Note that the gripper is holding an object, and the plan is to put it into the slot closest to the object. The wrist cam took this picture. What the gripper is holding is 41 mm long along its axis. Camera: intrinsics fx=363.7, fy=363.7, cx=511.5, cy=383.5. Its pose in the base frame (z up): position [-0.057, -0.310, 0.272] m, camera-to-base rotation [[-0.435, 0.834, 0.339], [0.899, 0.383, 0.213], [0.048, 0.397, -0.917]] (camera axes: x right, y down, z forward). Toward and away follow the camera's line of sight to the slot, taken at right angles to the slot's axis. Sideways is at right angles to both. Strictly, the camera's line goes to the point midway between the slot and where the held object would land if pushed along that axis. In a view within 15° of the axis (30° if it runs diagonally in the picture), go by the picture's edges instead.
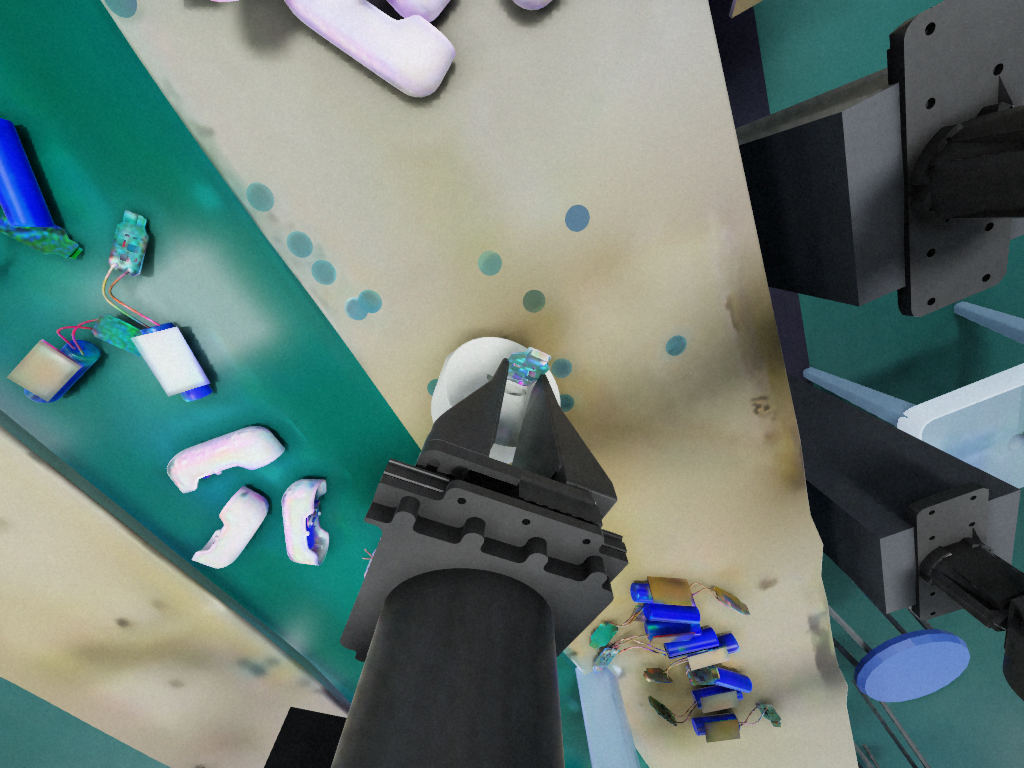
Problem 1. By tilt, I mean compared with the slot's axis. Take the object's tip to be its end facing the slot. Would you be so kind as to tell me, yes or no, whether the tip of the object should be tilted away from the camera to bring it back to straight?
No
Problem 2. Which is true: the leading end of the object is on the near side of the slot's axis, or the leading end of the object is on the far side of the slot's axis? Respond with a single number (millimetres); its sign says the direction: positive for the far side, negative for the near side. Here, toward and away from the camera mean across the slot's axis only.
0.4
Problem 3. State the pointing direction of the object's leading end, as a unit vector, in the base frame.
[0.72, 0.01, -0.70]
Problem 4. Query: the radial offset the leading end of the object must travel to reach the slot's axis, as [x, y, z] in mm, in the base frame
[0.1, -0.4, 0.2]
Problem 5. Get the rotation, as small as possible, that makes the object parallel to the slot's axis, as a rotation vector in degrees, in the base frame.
[0, -12, 0]
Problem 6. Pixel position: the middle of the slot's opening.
(506, 387)
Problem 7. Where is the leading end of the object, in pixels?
(511, 381)
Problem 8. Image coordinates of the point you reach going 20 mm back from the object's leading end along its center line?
(524, 368)
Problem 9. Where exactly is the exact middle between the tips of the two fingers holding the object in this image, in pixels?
(521, 376)
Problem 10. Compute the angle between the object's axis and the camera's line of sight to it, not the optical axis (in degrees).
28°
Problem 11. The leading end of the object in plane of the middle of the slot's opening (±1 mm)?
No
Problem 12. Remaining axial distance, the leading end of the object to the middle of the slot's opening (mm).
7.2 mm
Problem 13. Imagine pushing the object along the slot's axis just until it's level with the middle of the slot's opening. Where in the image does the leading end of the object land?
(506, 387)
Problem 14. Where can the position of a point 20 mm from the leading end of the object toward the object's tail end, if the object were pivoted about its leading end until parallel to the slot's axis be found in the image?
(526, 362)
